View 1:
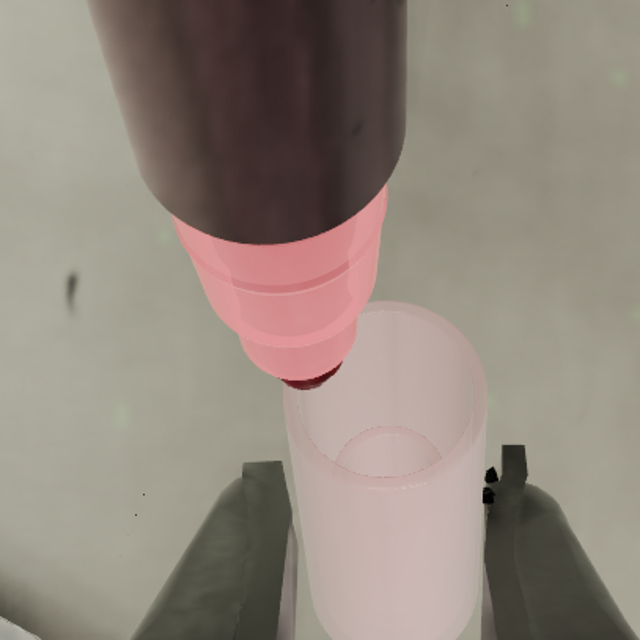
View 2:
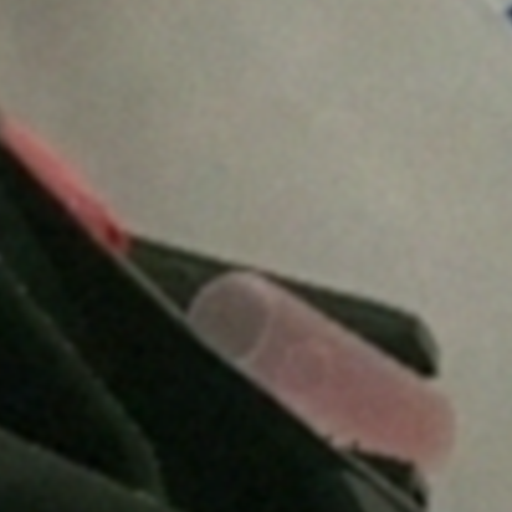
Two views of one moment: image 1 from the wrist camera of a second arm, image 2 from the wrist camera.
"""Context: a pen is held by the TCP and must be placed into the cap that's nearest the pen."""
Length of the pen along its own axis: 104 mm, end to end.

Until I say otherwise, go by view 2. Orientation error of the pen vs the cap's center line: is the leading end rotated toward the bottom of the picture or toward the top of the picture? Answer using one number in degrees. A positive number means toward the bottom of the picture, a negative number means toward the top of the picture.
0
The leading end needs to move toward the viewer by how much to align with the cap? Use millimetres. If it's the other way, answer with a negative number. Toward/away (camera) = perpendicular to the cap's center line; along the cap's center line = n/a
5.9
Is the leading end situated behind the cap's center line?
Yes
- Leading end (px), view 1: (310, 373)
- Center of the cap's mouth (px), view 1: (385, 392)
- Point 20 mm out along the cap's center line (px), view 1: (377, 245)
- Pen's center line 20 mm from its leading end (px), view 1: (286, 197)
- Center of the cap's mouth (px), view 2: (228, 322)
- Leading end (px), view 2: (121, 252)
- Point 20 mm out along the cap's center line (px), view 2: (119, 252)
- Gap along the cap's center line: 14.1 mm
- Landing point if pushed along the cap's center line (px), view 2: (196, 300)
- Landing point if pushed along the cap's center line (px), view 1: (323, 464)
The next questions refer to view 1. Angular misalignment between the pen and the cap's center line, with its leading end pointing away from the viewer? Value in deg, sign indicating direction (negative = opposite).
0
